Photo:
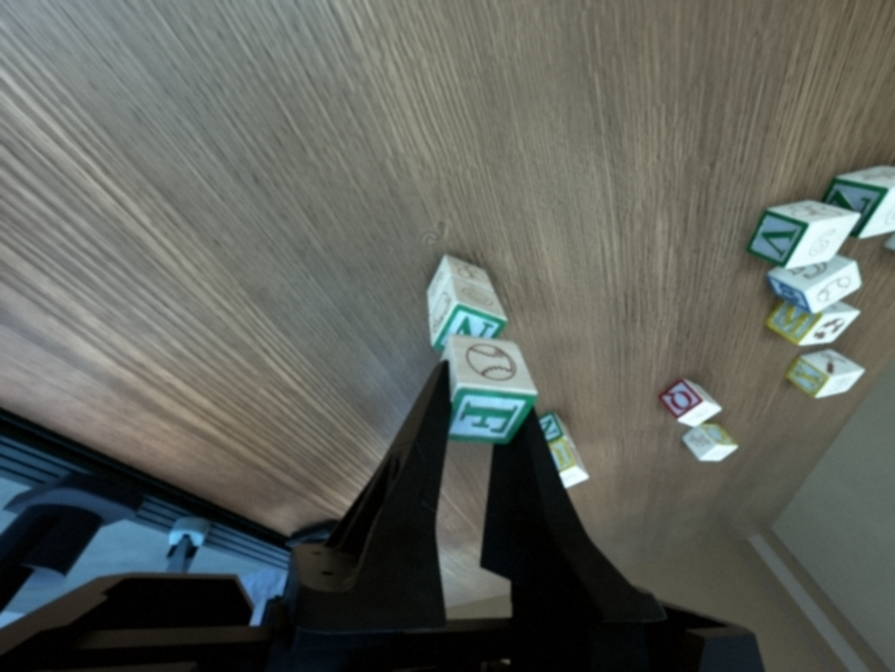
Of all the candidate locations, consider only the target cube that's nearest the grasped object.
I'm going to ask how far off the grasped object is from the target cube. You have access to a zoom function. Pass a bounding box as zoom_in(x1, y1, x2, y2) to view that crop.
zoom_in(360, 230, 570, 440)
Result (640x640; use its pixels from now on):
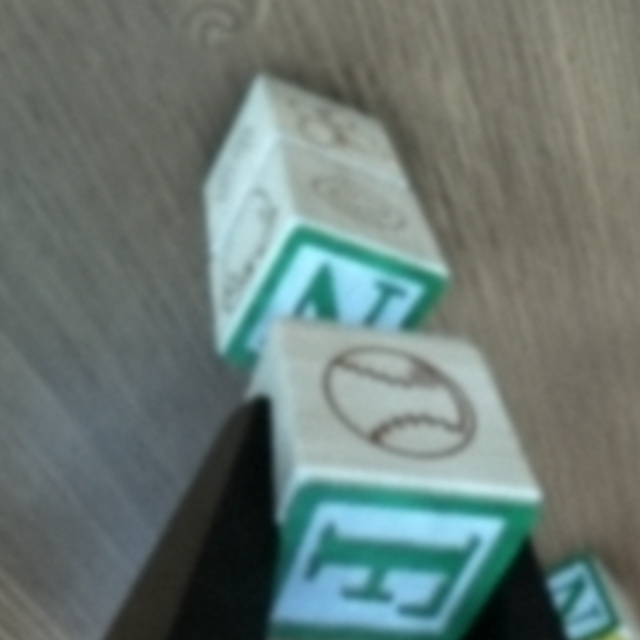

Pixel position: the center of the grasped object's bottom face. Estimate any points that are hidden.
(345, 404)

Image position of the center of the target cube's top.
(333, 319)

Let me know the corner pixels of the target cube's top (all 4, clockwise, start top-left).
(295, 223), (451, 279), (366, 401), (219, 358)

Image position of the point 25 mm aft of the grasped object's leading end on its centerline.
(377, 544)

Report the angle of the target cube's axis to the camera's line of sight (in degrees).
39°

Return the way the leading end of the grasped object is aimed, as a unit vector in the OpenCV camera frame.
[-0.10, -0.62, 0.78]

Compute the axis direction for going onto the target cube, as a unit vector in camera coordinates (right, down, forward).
[-0.11, -0.61, 0.78]

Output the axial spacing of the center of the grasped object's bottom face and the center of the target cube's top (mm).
25 mm

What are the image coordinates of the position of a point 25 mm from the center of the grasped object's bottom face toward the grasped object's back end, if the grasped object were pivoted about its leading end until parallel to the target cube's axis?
(379, 543)

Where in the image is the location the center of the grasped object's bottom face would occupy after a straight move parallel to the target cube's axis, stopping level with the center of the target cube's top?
(319, 300)

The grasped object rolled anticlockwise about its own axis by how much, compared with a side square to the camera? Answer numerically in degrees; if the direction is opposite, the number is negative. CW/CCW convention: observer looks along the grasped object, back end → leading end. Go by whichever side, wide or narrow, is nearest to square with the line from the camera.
-27

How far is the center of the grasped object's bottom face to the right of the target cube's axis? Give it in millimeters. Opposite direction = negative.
-2

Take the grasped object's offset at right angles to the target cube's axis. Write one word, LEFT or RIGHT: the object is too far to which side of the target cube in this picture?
LEFT

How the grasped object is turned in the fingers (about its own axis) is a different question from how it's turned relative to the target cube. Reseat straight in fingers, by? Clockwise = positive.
+12°

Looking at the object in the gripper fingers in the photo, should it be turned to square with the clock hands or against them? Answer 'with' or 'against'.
with

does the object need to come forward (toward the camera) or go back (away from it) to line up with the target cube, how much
back, 5 mm

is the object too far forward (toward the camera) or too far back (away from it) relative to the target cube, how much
too far forward, 5 mm

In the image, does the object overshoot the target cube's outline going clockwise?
No.

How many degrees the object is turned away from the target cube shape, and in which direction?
11° counterclockwise

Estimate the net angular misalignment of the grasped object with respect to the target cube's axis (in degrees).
1°
